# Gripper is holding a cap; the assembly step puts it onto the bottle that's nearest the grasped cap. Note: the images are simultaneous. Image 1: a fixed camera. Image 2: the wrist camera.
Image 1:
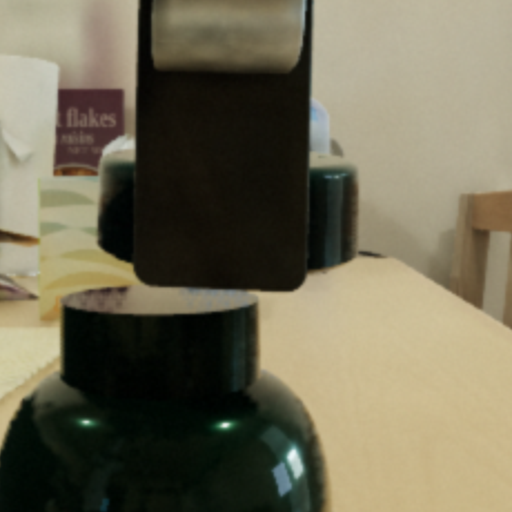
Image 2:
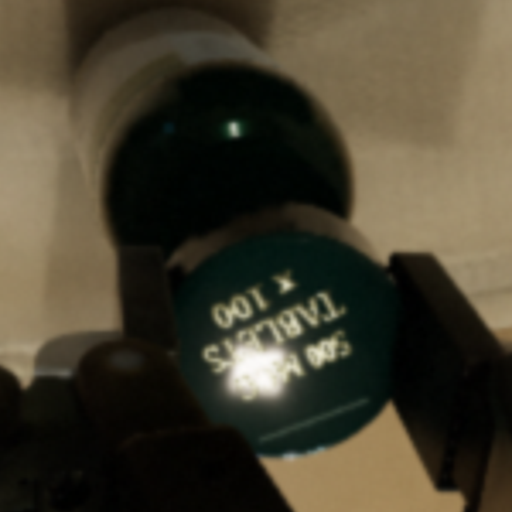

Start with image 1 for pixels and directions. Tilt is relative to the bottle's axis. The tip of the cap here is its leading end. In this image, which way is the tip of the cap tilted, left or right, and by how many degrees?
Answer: Left, 2 degrees

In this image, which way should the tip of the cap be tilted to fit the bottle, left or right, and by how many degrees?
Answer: Right, 2 degrees

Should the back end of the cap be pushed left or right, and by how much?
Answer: Left, 2°

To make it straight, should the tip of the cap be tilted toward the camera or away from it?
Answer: The tip should be tilted 7° toward the camera.

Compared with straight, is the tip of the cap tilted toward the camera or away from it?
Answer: The tip is tilted 7° away from the camera.

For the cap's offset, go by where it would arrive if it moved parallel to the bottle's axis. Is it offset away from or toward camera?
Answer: Away

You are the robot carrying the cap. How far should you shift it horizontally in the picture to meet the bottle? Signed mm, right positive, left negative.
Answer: -10.3 mm

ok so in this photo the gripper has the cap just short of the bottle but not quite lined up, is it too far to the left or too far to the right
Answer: too far to the right
